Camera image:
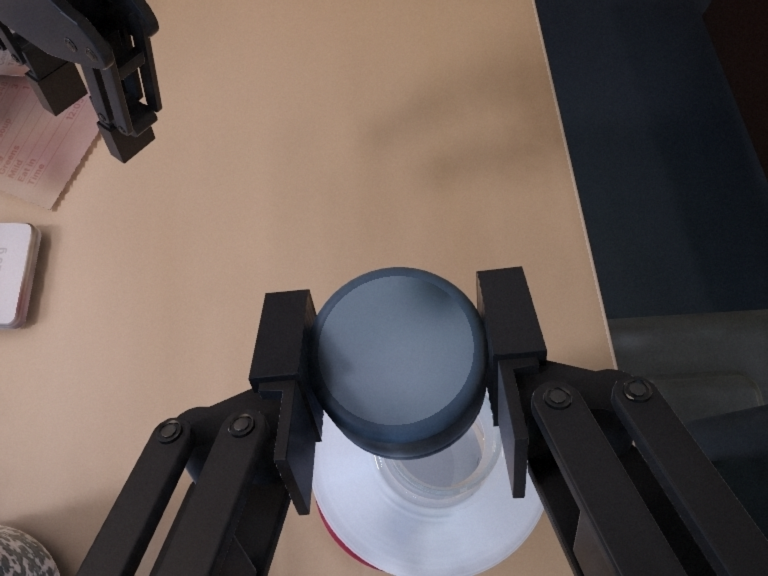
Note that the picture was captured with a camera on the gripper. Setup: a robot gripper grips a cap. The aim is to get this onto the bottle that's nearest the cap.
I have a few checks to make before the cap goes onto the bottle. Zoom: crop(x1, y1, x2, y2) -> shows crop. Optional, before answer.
crop(180, 206, 550, 576)
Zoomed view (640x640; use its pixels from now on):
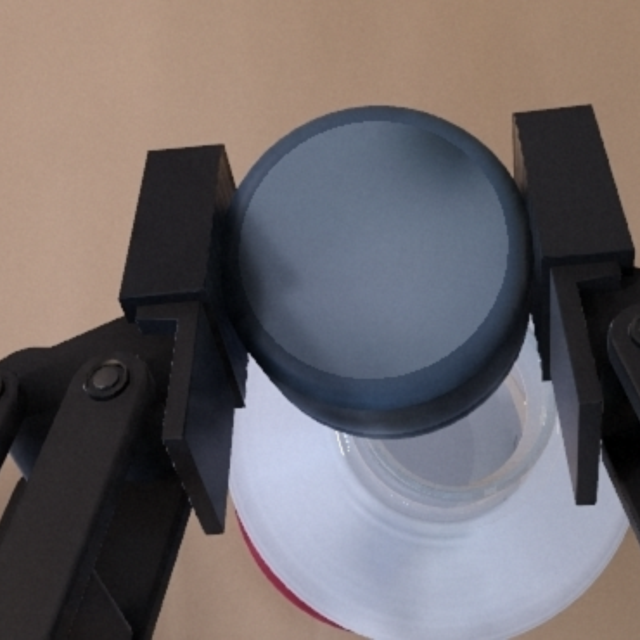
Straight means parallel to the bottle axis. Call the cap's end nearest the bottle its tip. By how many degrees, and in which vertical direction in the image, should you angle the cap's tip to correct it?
6° up
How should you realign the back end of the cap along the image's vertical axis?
Tilt it down
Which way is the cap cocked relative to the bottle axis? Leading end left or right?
right
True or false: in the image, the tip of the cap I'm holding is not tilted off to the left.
True
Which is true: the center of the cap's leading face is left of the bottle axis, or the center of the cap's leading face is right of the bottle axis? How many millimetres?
left, 9 mm
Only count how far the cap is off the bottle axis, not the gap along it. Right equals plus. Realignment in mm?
9 mm
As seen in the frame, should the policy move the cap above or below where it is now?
Below
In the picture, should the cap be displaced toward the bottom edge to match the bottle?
Yes
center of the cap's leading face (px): [387, 295]
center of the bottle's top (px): [457, 392]
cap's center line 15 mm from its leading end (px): [374, 252]
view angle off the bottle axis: 8°
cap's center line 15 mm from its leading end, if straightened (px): [393, 267]
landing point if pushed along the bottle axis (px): [382, 319]
